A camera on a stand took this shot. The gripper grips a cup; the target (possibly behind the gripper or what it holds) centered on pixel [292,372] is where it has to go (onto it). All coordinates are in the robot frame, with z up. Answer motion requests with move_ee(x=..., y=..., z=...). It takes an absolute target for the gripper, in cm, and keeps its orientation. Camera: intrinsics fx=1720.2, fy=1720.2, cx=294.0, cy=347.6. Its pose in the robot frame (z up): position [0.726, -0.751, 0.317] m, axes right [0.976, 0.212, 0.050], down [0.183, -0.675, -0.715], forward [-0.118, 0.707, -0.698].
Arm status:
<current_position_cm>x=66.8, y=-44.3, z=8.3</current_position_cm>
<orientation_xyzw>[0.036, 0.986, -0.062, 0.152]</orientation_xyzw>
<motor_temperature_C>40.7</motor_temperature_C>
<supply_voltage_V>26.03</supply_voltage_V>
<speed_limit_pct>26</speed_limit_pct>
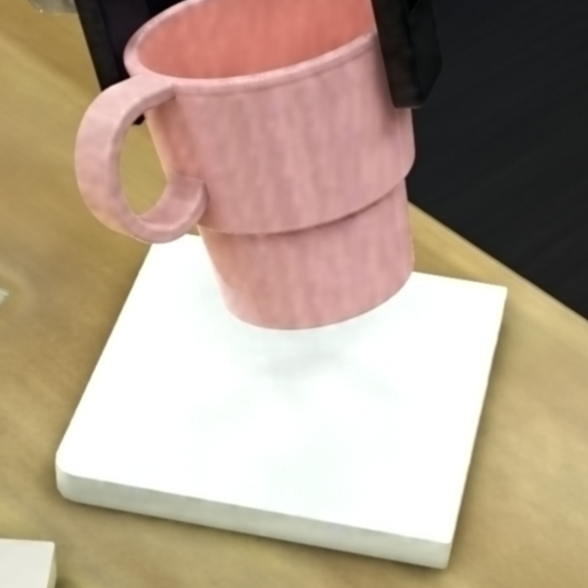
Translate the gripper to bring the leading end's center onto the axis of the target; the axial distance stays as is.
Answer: move_ee(x=66.4, y=-44.4, z=8.3)
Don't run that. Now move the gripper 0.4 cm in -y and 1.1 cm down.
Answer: move_ee(x=66.8, y=-44.7, z=7.2)
